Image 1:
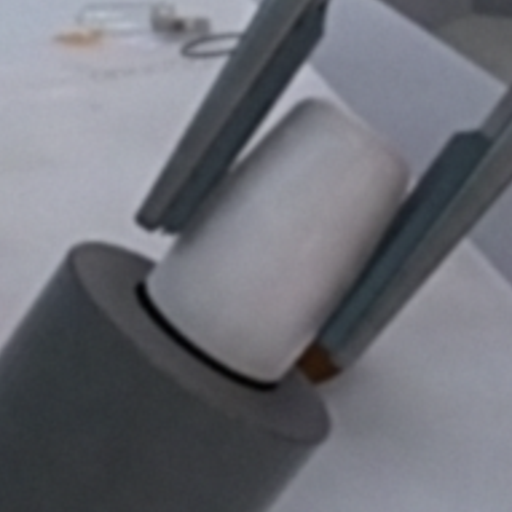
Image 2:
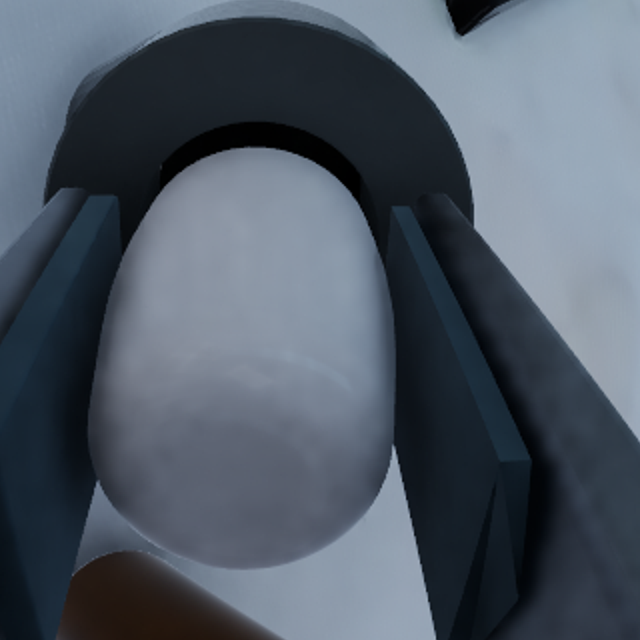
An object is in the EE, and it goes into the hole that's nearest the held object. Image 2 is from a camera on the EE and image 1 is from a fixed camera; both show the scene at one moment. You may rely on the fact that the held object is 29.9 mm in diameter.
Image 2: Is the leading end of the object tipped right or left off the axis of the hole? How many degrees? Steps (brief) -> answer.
Leading end at (255, 261)
30 mm back along its center line: (244, 386)
If it were straight, that would be at (248, 394)
The difference has a component of 4.0 px left
At about 11.19 px/mm, that's 4.0 / 11.19 = 0.4 mm
Its tail end leans asin(0.4 / 30) = 1° that way, so its leading end points right
Answer: 1 deg right
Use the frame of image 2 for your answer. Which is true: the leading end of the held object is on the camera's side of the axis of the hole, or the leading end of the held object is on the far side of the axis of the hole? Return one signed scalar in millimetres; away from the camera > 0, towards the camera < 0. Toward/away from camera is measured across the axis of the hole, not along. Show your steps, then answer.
Image 2: leading end at (255, 261), hole at (257, 241)
Image 1: leading end at (214, 327), hole at (208, 335)
Let g be the gap along the axis, d the offset away from image 2's camera, and s the offset to the right in image 2
s ≈ -0.1 mm
In image 2 it looks 2.5 mm out along the axis: 0.37 g + 0.93 d = 2.5
In image 1 it looks 1.8 mm out along the axis: 0.96 g + 0.27 d = 1.8
Solving: g = 1.3 mm, d = 2.2 mm
Answer: 2.2
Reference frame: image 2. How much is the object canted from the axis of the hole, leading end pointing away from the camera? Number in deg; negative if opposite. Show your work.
Leading end at (255, 261)
30 mm back along its center line: (244, 386)
If it were straight, that would be at (248, 394)
The difference has a component of 7.9 px towards the camera
At about 9.3 px/mm, that's 7.9 / 9.3 = 0.8 mm
Its tail end leans asin(0.8 / 30) = 2° that way, so its leading end points away from the camera
Answer: 2
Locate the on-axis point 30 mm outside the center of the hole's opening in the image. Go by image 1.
(310, 199)
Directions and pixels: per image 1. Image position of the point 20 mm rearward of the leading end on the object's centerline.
(281, 240)
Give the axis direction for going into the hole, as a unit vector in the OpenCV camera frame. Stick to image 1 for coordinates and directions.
[-0.60, 0.78, 0.17]
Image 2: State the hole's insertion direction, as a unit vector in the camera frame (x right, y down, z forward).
[0.04, -0.40, 0.92]
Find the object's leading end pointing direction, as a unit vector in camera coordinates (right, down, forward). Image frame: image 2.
[0.05, -0.37, 0.93]
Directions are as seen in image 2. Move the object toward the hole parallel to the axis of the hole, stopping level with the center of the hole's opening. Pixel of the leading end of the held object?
(255, 257)
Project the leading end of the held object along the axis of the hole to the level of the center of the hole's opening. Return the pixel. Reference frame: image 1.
(210, 332)
